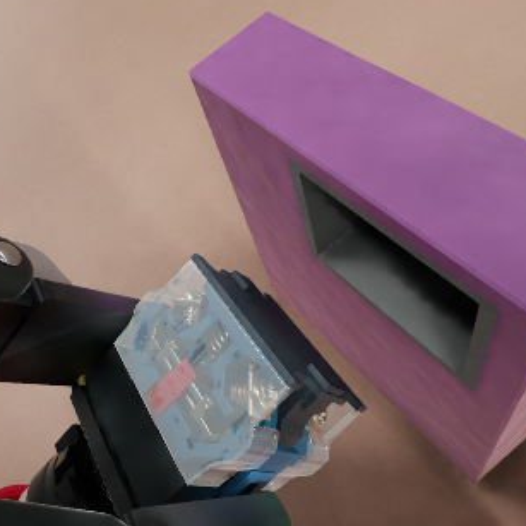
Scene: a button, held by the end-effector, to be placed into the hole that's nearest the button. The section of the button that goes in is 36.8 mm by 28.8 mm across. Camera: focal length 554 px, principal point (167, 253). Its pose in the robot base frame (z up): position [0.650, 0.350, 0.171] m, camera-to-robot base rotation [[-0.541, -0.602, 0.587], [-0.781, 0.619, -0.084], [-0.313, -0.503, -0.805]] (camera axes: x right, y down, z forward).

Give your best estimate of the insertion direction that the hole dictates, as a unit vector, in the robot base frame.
[0.00, -1.00, 0.00]
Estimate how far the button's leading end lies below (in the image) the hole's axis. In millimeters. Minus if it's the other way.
-4
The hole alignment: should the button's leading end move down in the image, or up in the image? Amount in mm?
Down, 4 mm
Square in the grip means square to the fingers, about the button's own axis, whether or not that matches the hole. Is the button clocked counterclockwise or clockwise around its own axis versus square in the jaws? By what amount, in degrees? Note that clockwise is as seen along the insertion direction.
Counterclockwise, 3°
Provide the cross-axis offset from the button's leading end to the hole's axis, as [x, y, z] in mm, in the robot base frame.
[-4.5, 0.0, 0.9]
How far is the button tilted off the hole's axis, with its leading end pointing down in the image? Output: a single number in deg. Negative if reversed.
-5
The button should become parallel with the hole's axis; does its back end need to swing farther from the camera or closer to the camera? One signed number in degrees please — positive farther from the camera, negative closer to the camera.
-20
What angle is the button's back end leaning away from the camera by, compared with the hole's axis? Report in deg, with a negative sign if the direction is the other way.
+20
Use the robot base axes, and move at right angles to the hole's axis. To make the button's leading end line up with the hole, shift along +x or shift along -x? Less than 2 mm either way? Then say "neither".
-x
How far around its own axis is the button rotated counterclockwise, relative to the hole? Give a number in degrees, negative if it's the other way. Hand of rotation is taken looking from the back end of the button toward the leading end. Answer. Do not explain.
+5
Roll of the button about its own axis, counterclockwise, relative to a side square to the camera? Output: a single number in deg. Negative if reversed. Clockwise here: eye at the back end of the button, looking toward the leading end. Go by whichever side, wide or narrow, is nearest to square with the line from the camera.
+30
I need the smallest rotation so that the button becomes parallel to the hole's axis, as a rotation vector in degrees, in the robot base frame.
[20, 0, 3]
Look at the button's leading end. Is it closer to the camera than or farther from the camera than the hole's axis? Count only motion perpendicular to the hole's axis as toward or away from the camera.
Farther
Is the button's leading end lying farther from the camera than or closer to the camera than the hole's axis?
Farther
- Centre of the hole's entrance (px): (380, 274)
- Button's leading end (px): (285, 325)
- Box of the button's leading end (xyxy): [199, 247, 372, 403]
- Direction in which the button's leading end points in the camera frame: [0.65, -0.73, -0.23]
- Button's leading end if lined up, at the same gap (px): (301, 340)
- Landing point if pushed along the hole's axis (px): (362, 261)
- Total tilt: 21°
